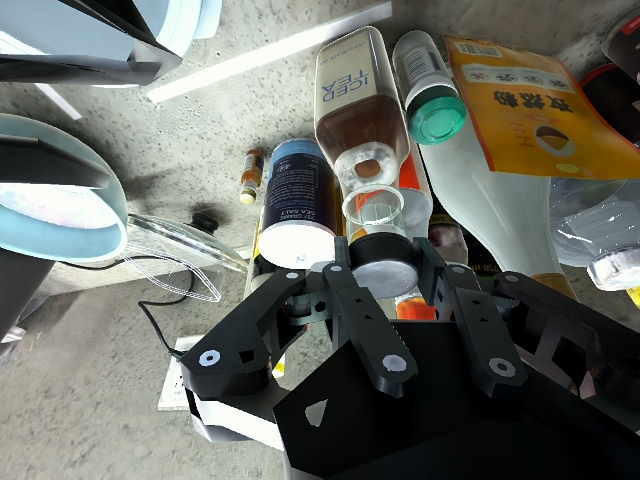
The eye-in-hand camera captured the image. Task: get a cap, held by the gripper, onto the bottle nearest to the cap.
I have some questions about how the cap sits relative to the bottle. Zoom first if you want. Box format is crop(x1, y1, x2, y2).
crop(310, 200, 440, 330)
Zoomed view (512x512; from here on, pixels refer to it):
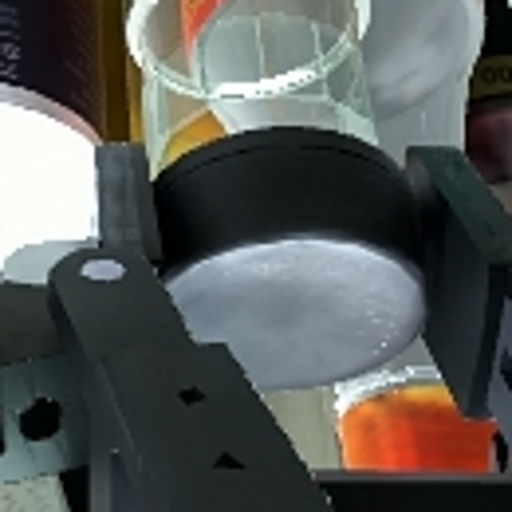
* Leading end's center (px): [272, 218]
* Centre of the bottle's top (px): [262, 162]
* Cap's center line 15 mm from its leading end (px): [284, 303]
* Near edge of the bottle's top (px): [252, 92]
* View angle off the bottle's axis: 56°
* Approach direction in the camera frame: [0.00, -0.82, 0.58]
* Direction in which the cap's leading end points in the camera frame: [0.03, -0.73, 0.68]
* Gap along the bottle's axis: 10 mm
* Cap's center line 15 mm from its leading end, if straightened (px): [284, 311]
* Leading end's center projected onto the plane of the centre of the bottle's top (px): [264, 161]

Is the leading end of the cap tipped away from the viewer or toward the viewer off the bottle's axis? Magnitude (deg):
Away, 8°

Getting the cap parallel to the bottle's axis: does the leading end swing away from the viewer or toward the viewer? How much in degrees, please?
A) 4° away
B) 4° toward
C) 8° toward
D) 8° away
C
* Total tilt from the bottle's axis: 8°
